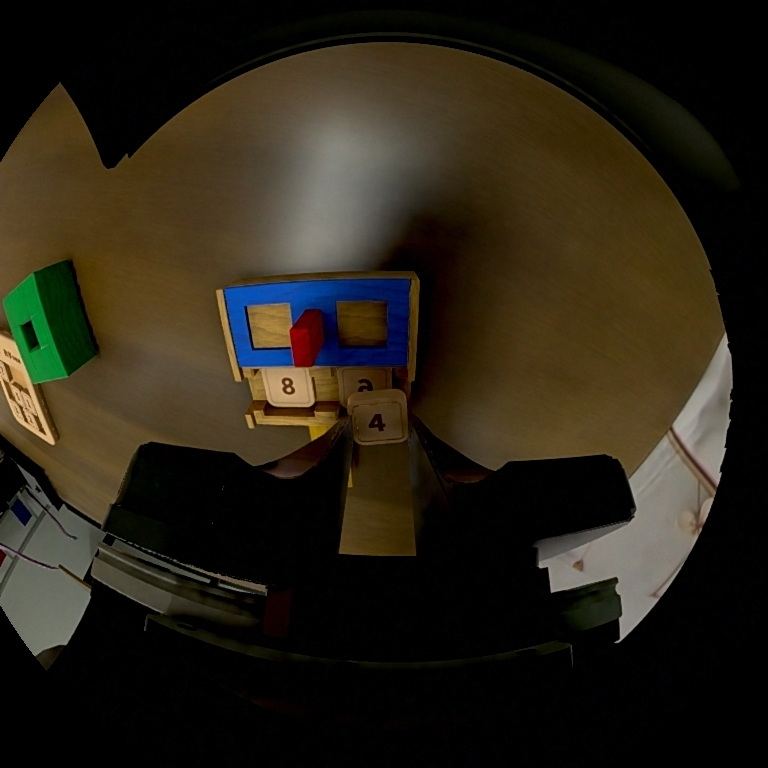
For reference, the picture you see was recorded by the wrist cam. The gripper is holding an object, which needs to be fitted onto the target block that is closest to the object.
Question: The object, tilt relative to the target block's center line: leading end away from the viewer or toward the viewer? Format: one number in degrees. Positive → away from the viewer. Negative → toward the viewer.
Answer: -0.1

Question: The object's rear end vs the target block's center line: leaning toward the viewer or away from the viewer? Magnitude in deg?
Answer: away, 0.1°

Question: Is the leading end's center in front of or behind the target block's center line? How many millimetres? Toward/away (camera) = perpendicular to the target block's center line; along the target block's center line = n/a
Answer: behind, 6.7 mm

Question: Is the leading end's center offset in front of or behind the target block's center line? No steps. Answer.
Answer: behind

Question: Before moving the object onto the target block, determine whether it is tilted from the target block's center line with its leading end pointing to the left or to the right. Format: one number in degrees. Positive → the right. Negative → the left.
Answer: 0.8

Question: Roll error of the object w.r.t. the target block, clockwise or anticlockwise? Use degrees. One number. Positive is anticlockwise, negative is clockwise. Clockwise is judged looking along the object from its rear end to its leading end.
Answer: 6.7

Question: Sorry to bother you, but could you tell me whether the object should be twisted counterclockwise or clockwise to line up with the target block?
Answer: Clockwise

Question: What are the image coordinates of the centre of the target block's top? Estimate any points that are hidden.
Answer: (364, 387)

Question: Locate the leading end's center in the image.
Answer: (379, 413)

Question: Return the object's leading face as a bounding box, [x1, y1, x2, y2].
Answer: [346, 387, 409, 436]

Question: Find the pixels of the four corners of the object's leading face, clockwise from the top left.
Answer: (346, 392), (404, 387), (409, 432), (356, 436)

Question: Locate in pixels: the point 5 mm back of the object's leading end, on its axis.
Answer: (378, 419)

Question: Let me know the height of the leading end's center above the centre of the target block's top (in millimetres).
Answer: 12.7 mm

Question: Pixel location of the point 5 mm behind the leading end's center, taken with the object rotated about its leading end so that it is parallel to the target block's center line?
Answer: (379, 419)

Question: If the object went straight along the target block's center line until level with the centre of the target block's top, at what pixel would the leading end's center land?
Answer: (379, 399)
